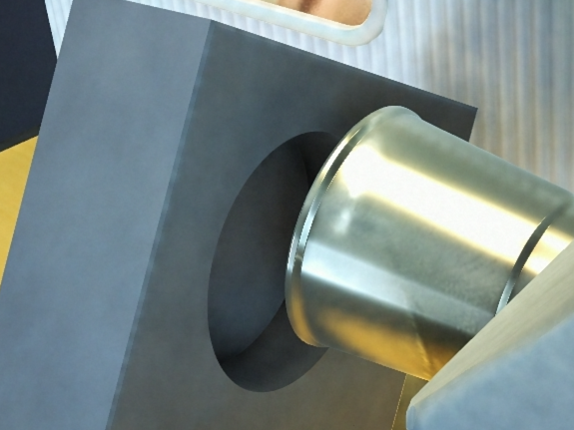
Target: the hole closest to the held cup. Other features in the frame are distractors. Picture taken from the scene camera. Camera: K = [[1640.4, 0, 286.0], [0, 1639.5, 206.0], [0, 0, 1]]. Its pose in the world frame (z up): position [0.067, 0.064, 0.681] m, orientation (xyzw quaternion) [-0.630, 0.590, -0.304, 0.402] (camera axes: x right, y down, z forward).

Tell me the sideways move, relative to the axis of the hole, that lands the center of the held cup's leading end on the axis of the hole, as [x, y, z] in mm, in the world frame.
[-11.1, 6.6, -7.2]
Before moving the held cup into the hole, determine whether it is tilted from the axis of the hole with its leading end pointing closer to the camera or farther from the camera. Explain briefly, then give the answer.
Leading end at [357, 226]
30 mm back along its center line: [460, 268]
If it were straight, that would be at [458, 256]
The difference has a component of 5.7 px farther from the camera
At about 1.95 px/mm, that's 5.7 / 1.95 = 2.9 mm
Its rear end leans asin(2.9 / 30) = 6° that way, so its leading end points closer to the camera
Final answer: closer
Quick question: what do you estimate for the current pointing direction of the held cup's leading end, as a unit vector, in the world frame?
[0.48, 0.87, 0.13]
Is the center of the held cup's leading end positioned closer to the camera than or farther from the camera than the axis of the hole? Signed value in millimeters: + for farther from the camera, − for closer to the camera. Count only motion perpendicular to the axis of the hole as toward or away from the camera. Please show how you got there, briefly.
Leading end at [357, 226], hole at [294, 263]
Gap along the axis ≈ 11.1 mm
Pushed straight in, it lands at [322, 215]
Its miss has a component of 12.5 px farther from the camera
Scale that way ≈ 2.16 px/mm
Offset = 12.5 / 2.16 = 5.8 mm
Final answer: 5.8
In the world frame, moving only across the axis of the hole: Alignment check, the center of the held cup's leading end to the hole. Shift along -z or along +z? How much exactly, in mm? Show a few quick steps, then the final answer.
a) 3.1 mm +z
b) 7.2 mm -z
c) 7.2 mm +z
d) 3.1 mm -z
Move down in the image ≈ 13.6 mm, along [-0.52, 0.31, -0.79]
Move farther from the camera ≈ -5.8 mm, along [0.68, -0.40, -0.61]
z: 13.6 × -0.79 + -5.8 × -0.61 = -7.2 mm
Final answer: b
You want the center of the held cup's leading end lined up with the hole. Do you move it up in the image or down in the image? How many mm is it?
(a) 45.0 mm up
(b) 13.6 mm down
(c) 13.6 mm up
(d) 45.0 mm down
b
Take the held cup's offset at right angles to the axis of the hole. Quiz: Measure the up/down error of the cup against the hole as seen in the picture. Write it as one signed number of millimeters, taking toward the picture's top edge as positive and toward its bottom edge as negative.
+13.6 mm
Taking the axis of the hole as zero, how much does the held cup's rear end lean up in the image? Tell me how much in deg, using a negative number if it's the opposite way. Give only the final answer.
-5
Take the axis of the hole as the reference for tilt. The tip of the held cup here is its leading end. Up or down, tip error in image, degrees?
Up 5°
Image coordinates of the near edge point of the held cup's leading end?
[300, 207]
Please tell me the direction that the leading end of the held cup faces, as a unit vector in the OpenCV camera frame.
[-0.81, -0.34, 0.48]
